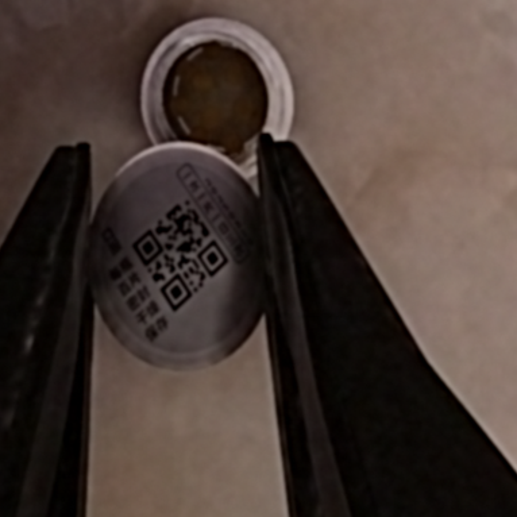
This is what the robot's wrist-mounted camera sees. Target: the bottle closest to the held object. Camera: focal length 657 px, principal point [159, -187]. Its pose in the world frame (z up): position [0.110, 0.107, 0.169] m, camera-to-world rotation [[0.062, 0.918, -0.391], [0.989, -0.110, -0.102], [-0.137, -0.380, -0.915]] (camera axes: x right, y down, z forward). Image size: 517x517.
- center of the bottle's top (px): [210, 99]
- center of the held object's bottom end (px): [181, 240]
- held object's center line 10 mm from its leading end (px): [180, 251]
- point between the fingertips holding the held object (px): [177, 179]
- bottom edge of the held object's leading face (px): [182, 351]
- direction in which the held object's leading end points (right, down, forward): [0.04, 0.44, 0.90]
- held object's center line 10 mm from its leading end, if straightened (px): [173, 256]
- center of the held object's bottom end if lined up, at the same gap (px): [207, 100]
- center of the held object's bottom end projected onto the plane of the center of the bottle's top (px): [186, 231]

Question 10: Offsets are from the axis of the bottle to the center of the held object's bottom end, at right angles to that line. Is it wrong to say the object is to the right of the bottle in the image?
Yes

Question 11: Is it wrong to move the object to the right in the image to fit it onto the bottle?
No

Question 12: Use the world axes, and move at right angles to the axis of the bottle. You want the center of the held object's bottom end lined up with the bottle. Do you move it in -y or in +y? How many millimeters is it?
+y, 6 mm

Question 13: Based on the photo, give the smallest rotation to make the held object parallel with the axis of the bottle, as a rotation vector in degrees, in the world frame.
[6, 3, 0]

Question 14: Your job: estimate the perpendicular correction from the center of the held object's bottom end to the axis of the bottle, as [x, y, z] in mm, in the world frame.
[-18.9, 5.7, 0.0]

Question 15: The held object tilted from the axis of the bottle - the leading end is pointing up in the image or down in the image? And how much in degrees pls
down, 4°

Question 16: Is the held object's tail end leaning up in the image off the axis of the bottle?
yes

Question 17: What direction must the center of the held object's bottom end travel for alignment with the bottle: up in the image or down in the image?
up

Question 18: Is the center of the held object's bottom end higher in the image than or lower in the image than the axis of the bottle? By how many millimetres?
lower, 19 mm

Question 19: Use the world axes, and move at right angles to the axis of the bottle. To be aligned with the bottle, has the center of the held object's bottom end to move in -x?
yes
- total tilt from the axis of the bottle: 6°
